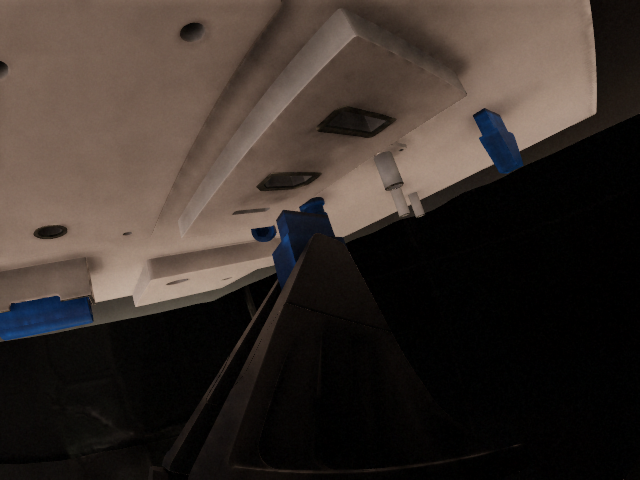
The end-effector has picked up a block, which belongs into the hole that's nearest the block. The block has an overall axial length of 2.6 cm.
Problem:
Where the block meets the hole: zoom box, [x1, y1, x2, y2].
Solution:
[250, 160, 350, 260]
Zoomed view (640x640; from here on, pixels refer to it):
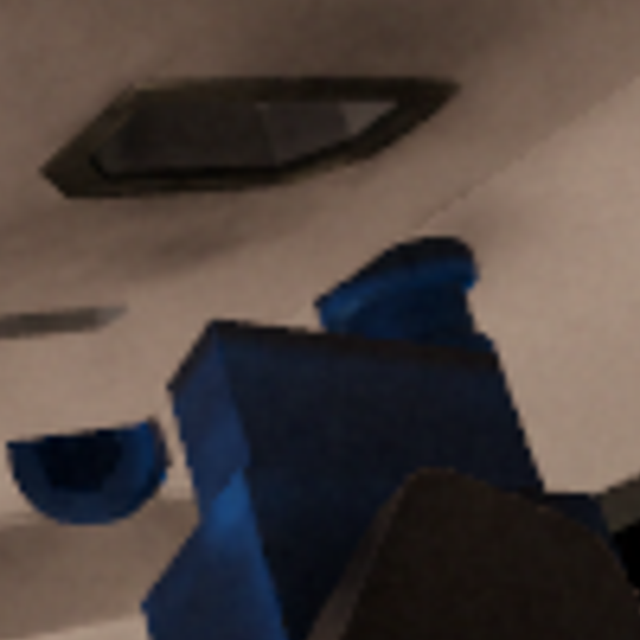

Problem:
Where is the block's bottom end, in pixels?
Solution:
[321, 386]

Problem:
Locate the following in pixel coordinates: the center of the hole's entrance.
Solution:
[241, 141]

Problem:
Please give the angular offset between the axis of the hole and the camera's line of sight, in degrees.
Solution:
70

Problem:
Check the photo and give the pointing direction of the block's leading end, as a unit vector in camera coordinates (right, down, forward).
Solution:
[-0.28, -0.83, 0.49]

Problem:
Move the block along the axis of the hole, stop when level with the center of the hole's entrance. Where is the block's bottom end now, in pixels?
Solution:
[246, 141]

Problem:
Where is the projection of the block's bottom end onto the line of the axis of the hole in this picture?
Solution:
[316, 386]

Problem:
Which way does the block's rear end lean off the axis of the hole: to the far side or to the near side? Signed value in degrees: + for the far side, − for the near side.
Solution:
-21

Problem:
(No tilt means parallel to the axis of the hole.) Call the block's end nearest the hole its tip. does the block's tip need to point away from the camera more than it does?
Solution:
no

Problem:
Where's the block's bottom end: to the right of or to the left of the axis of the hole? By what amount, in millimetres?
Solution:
0.3 mm right

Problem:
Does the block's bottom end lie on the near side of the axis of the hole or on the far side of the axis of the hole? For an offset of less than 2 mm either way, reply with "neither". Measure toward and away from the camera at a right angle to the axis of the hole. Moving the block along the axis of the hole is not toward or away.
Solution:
neither

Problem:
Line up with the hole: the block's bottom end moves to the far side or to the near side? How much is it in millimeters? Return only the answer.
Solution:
0.3 mm to the near side

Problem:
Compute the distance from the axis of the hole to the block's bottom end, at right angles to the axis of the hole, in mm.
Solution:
0.4
